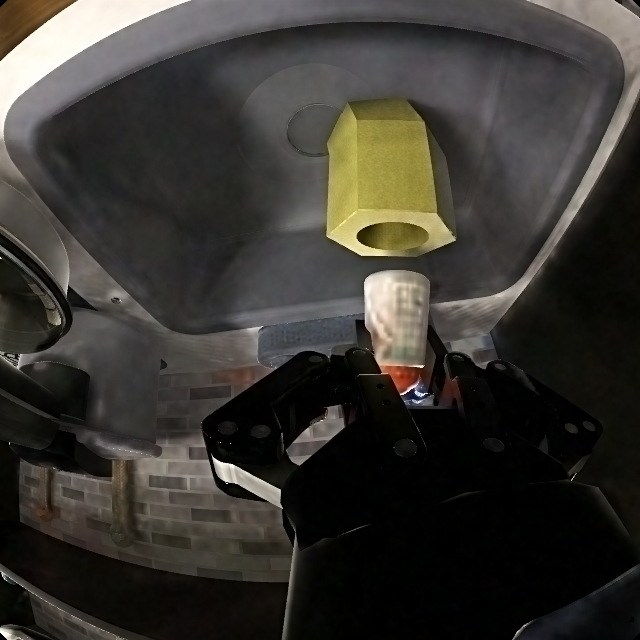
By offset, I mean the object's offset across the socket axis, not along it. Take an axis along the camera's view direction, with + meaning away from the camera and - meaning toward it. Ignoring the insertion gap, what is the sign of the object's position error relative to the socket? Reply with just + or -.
+

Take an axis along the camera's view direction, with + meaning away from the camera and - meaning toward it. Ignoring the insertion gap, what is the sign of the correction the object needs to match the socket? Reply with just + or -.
-

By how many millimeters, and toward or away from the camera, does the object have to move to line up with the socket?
15.1 mm toward the camera.

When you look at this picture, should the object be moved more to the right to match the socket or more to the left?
left

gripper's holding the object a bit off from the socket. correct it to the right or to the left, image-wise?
to the left

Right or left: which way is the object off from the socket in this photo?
It's off to the right.

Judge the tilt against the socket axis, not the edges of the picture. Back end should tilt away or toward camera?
away
